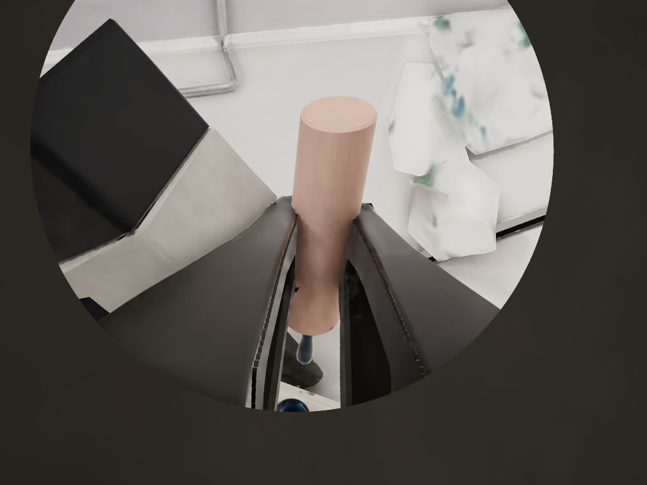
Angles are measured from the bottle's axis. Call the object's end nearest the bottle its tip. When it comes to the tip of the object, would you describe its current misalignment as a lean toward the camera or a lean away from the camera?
Toward
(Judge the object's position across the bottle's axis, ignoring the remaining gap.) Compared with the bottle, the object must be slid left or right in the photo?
Left
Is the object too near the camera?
No
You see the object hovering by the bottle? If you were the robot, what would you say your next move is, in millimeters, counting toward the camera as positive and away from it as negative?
+12.5 mm
